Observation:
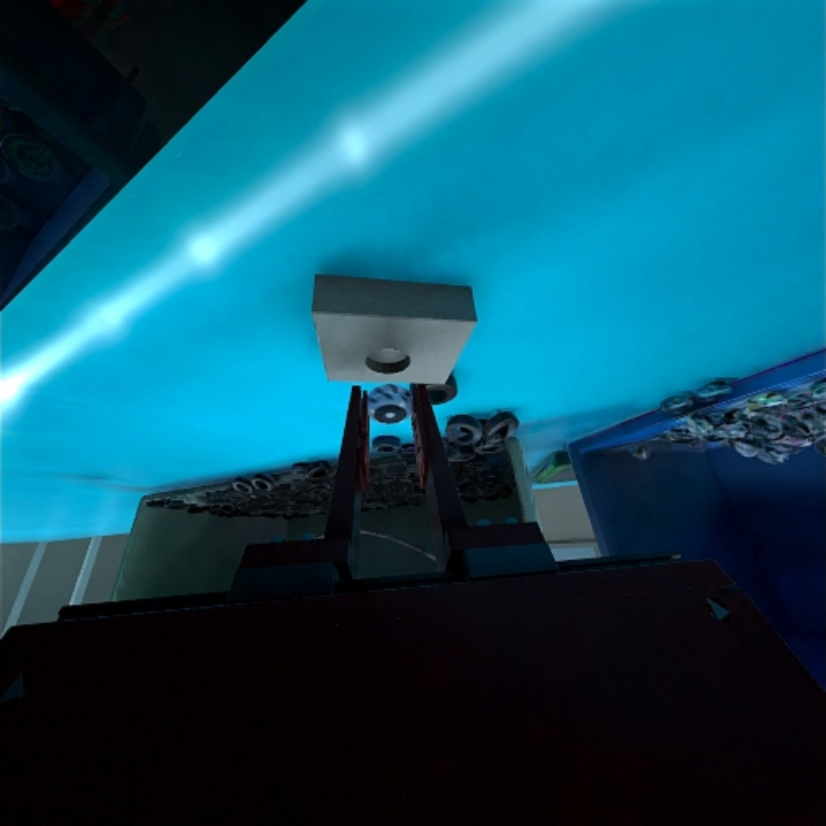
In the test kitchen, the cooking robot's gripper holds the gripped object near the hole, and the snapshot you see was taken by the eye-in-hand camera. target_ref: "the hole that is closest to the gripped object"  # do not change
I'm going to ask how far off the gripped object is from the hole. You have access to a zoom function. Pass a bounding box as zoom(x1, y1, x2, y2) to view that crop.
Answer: zoom(340, 310, 510, 480)
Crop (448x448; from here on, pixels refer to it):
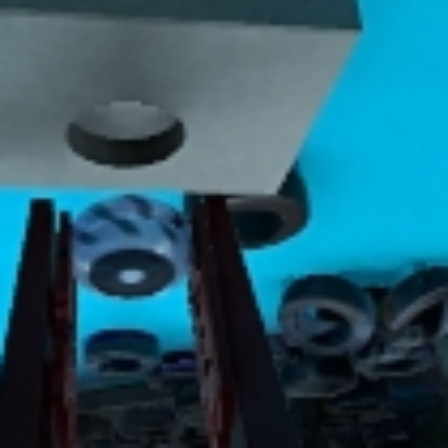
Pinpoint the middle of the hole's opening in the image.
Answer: [126, 137]
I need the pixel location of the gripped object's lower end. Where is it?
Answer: [129, 223]
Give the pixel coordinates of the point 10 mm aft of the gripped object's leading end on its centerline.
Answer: [131, 267]
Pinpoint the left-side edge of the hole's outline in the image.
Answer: [65, 138]
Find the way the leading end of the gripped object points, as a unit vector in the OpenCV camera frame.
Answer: [-0.08, -0.82, 0.56]
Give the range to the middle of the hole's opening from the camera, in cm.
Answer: 15.6 cm
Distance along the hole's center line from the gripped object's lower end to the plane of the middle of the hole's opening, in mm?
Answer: 20.6 mm
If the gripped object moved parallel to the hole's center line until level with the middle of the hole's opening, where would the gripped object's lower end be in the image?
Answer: [126, 130]
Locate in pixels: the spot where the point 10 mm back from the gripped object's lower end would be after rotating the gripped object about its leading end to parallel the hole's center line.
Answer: [130, 272]
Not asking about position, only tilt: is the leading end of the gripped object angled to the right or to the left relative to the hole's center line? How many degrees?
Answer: Left, 1°
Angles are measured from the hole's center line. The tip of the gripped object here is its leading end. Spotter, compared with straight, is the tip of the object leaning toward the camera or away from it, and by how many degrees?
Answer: Away from the camera, 12°
